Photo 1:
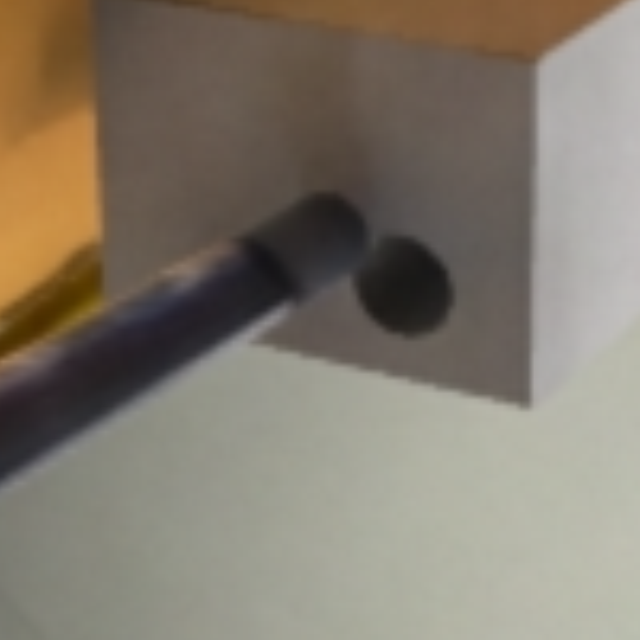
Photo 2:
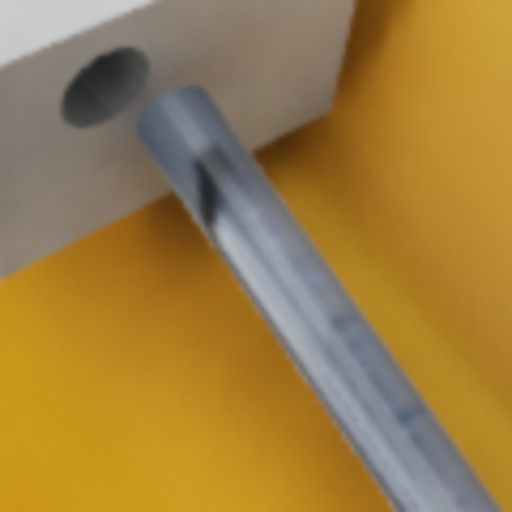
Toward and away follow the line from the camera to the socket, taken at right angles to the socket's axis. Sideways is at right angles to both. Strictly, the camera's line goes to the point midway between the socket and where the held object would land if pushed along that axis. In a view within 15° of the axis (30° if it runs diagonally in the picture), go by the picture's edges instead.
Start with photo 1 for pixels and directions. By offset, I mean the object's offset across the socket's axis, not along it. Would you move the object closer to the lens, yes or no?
Yes
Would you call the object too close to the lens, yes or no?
No
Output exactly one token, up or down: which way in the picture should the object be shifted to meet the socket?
down
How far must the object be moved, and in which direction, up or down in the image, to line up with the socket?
6.4 mm down
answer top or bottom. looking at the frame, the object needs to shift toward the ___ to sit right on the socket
bottom
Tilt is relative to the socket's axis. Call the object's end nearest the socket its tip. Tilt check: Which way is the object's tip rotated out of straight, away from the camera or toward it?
The tip is rotated 7° away from the camera.
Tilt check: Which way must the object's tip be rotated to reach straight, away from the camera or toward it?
The tip must be rotated 7° toward the camera.
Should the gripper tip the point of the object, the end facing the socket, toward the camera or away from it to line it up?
Toward the camera
